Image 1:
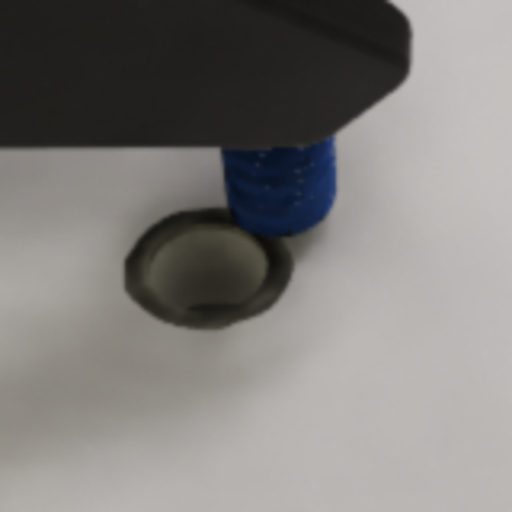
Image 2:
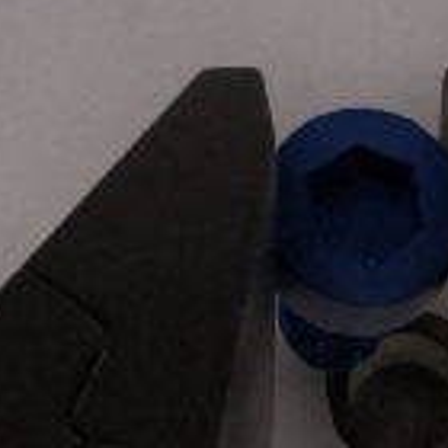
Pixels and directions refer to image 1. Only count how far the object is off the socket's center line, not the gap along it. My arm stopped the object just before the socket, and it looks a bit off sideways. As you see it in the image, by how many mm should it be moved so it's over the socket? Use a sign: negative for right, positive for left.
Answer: +5.8 mm
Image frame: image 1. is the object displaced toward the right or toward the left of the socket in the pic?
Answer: toward the right
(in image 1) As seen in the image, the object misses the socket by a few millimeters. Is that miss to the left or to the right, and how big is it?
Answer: To the right, 5.8 mm
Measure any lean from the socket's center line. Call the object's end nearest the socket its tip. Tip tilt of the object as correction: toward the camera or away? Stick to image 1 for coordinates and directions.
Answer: As correction, the tip should be tilted 6° toward the camera.
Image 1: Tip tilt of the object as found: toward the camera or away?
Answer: As found, the tip is tilted 6° away from the camera.
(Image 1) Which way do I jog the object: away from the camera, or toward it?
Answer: toward
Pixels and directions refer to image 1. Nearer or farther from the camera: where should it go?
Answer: nearer
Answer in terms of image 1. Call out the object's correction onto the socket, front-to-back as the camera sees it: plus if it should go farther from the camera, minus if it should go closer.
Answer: -4.7 mm
